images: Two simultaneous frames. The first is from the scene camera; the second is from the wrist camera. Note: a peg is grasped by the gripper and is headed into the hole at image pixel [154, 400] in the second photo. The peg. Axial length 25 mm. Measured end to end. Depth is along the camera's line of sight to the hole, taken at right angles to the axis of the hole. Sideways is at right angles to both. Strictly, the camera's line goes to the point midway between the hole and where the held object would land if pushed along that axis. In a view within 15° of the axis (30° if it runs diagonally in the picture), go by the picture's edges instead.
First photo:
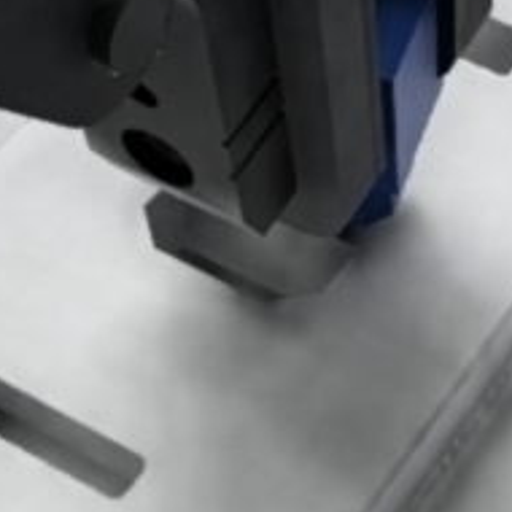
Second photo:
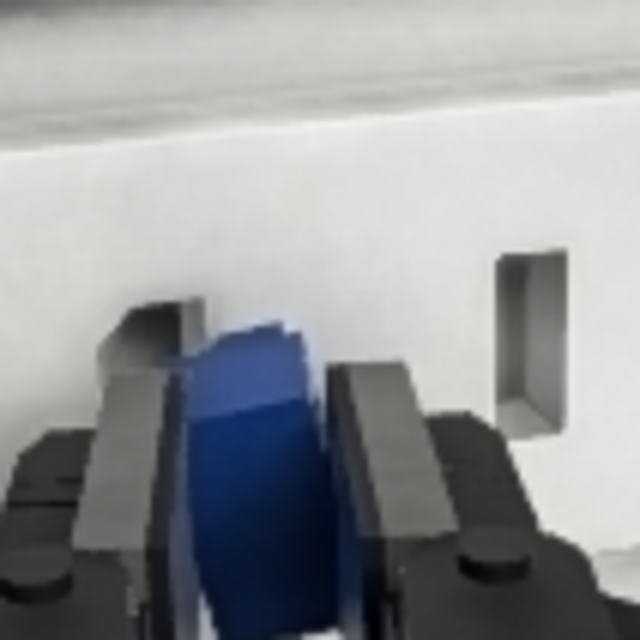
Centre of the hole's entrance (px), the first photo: (239, 239)
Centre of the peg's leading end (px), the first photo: (314, 174)
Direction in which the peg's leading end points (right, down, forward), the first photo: [0.07, 0.52, 0.85]
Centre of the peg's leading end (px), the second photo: (258, 412)
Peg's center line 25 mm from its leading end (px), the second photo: (263, 527)
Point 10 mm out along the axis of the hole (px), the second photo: (176, 441)
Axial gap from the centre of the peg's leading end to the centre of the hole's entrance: 1.5 mm
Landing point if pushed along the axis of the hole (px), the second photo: (254, 406)
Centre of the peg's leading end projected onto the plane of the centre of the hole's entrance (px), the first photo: (312, 186)

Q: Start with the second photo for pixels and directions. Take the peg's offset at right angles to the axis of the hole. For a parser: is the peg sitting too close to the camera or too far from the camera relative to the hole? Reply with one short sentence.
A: It is too far from the camera.

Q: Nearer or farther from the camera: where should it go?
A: nearer

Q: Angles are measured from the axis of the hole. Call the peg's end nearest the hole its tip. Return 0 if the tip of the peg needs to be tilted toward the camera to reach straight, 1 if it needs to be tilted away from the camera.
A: 0
